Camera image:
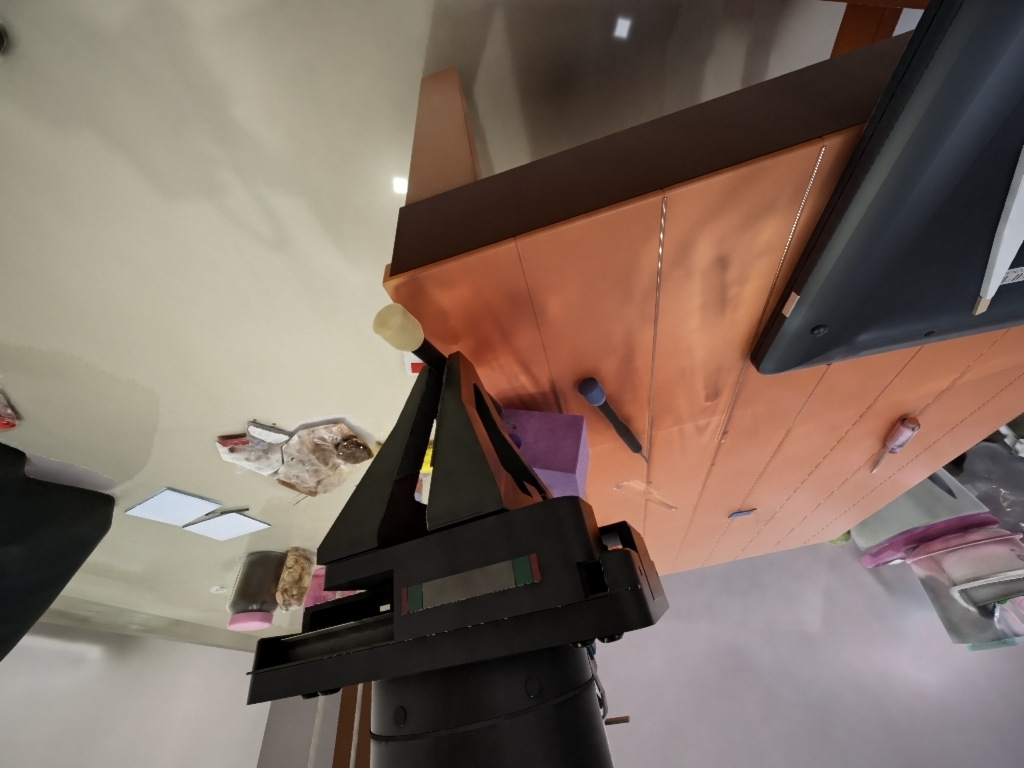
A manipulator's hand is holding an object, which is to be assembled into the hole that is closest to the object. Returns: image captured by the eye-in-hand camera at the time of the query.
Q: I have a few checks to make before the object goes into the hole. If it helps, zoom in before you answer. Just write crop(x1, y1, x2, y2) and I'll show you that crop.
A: crop(470, 370, 570, 470)
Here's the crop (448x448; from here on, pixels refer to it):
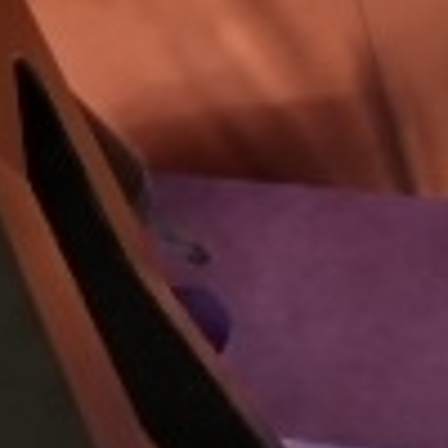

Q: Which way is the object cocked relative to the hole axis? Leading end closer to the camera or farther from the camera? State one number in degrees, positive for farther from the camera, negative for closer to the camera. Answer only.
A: 6

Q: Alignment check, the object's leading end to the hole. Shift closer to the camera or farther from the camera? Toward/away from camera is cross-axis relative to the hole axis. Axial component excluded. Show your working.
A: Leading end at (208, 264), hole at (180, 330)
Gap along the axis ≈ 1.4 mm
Pushed straight in, it lands at (210, 269)
Its miss has a component of 44.4 px farther from the camera
Scale that way ≈ 6.6 px/mm
Offset = 44.4 / 6.6 = 6.7 mm
Final answer: Closer

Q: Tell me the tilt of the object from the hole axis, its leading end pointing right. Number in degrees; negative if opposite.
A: 14

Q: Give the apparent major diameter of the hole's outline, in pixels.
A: 104 px

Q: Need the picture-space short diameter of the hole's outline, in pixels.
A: 88 px

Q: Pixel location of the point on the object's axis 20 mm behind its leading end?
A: (142, 208)

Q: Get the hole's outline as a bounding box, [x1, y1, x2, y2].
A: [129, 285, 230, 377]

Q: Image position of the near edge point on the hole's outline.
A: (197, 373)

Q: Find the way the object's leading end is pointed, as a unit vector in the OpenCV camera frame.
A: [0.40, 0.43, 0.81]

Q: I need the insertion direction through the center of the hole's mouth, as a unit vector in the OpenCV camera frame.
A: [0.21, 0.62, 0.76]

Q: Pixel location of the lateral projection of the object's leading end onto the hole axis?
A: (177, 325)
